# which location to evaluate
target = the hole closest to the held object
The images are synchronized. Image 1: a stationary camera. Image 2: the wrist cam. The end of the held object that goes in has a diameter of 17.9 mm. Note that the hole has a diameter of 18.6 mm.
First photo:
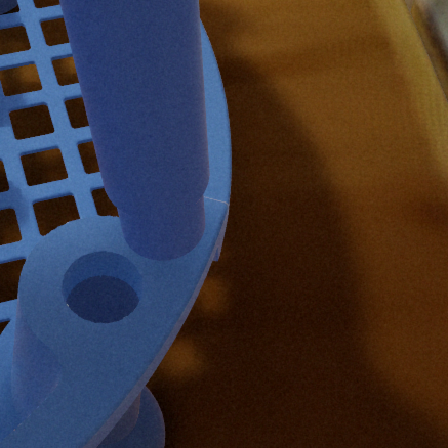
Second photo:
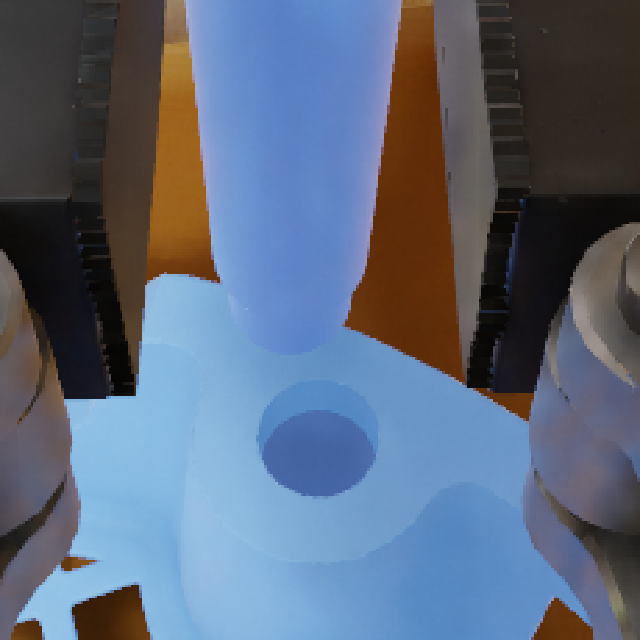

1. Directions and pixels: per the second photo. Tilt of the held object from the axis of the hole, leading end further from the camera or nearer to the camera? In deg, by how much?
Further, 7.5 degrees
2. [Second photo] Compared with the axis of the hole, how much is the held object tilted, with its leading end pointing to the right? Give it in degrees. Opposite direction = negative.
-1.1
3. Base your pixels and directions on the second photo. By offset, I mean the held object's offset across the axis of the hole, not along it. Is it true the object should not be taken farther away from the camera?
Yes
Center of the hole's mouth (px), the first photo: [102, 286]
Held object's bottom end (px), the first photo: [163, 226]
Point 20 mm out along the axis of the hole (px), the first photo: [103, 242]
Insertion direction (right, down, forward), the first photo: [-0.02, 0.57, 0.82]
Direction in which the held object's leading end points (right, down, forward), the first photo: [0.11, 0.55, 0.83]
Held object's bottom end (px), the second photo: [290, 297]
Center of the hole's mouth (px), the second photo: [318, 436]
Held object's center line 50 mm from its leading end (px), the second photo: [292, 155]
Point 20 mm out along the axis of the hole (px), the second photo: [318, 382]
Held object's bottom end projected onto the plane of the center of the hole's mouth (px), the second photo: [292, 359]
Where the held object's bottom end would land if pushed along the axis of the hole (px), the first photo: [158, 274]
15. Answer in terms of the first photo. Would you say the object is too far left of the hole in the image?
No
